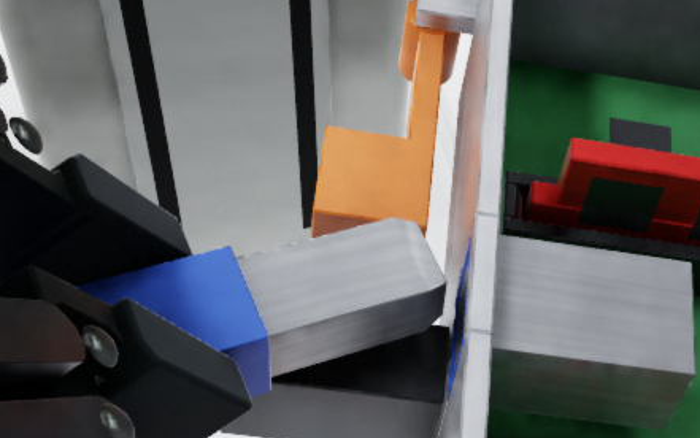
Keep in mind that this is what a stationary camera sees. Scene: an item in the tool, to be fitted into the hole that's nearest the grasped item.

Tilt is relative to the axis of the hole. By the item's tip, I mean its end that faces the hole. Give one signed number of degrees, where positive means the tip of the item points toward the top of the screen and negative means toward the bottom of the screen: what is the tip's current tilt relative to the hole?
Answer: 23

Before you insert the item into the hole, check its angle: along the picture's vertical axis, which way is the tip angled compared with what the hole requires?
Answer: Up

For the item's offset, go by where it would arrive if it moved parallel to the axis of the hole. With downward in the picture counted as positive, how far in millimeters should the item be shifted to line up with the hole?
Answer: +5.5 mm

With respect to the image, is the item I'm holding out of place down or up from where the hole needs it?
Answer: up

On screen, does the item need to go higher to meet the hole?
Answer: No

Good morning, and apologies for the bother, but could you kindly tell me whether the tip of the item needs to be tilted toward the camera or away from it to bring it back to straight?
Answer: Toward

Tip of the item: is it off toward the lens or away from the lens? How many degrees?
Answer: Away from the lens, 14°

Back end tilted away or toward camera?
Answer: toward
